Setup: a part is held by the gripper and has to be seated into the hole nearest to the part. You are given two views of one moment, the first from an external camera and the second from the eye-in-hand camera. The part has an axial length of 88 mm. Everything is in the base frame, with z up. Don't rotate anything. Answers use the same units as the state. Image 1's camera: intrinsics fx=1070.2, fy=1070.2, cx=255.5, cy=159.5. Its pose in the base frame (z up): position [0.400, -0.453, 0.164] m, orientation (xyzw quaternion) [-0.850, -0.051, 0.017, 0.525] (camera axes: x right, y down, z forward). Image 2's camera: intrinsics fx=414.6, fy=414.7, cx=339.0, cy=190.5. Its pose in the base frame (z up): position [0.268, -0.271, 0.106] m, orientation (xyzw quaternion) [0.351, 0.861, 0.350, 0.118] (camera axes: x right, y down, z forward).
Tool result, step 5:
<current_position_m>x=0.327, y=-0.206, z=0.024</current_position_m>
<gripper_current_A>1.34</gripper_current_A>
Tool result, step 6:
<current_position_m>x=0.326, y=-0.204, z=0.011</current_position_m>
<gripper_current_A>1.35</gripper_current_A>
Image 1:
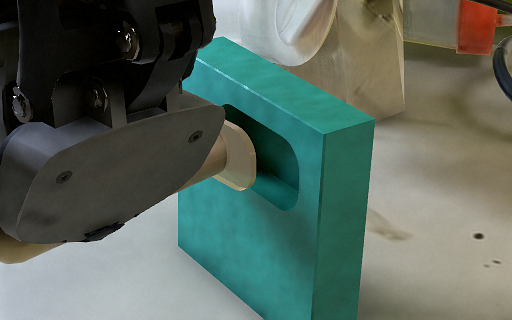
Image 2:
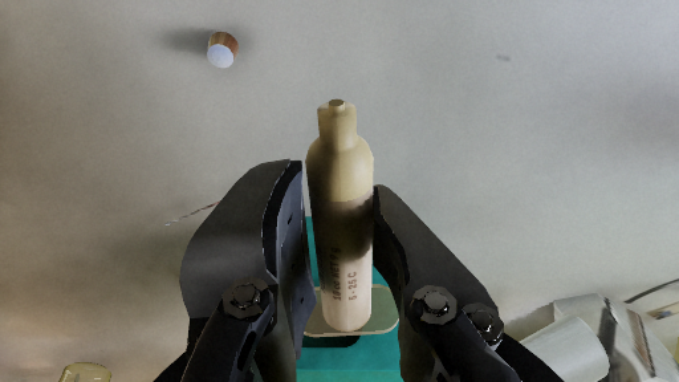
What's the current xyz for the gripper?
x=0.326, y=-0.204, z=0.011
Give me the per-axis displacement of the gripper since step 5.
x=-0.001, y=0.002, z=-0.013
